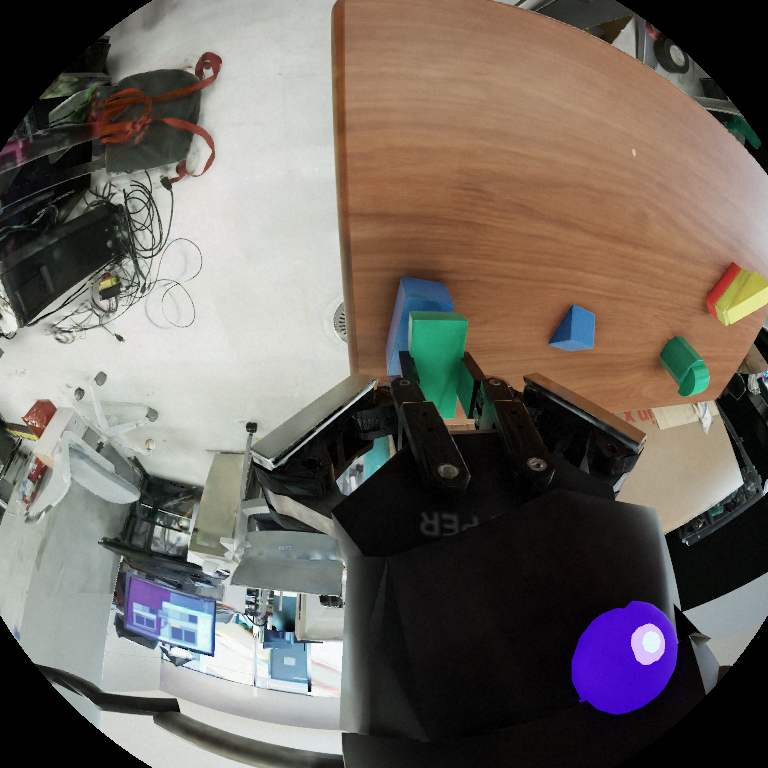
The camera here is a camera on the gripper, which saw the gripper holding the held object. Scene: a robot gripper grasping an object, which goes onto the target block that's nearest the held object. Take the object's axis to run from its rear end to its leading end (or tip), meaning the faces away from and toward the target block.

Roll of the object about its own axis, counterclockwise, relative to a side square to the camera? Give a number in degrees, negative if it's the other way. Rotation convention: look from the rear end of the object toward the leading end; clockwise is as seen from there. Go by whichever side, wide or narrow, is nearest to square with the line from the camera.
-22

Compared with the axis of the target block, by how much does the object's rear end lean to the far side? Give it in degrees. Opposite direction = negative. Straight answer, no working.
-13

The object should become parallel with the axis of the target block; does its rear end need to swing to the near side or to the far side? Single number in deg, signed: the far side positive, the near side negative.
13

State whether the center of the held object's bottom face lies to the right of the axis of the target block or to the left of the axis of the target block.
right

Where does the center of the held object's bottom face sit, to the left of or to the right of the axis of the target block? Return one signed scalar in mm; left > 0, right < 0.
-5

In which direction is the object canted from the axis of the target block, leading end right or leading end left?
left

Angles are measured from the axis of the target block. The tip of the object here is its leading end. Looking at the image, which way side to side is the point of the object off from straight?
Left

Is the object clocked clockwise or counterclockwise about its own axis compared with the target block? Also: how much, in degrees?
9 deg counterclockwise
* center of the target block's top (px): (418,342)
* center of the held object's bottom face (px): (431,361)
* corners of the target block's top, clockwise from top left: (405,296), (455,304), (428,380), (386,375)
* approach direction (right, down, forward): [-0.04, -0.69, 0.72]
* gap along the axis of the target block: 19 mm
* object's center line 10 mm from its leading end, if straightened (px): (434,373)
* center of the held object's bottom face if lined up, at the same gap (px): (422,361)
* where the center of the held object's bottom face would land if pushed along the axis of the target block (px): (426,342)
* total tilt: 13 deg
